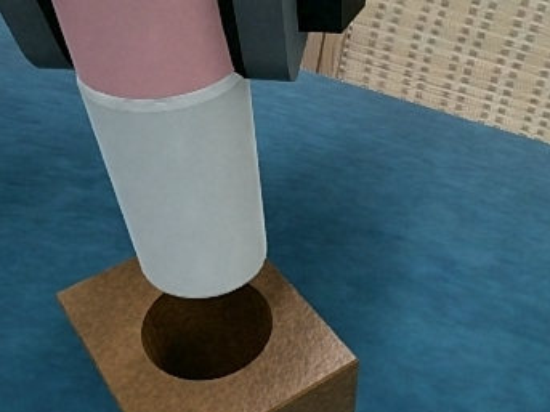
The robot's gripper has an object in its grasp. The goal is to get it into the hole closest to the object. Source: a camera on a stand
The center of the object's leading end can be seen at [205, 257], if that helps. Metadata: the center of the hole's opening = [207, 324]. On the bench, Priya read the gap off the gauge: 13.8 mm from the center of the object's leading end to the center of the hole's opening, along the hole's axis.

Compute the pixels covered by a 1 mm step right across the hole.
5.7
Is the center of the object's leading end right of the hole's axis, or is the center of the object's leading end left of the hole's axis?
right
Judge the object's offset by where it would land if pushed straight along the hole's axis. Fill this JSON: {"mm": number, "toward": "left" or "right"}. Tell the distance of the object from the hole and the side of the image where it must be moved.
{"mm": 2.7, "toward": "left"}
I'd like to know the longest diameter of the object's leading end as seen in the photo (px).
126 px
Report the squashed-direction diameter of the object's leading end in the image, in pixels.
82 px
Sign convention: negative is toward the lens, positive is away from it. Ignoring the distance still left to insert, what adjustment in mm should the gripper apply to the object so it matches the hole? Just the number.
-2.2
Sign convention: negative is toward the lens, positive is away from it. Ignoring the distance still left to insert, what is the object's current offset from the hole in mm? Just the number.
2.2
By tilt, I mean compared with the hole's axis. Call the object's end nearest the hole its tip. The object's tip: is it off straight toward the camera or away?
Toward, by 4°.
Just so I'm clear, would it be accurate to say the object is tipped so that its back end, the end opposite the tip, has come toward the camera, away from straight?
No
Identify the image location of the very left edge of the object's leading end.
[142, 270]
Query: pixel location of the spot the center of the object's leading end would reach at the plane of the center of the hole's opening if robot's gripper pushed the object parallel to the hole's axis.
[219, 311]
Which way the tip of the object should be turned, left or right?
It should be turned to the right.
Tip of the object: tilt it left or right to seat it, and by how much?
Right by 2°
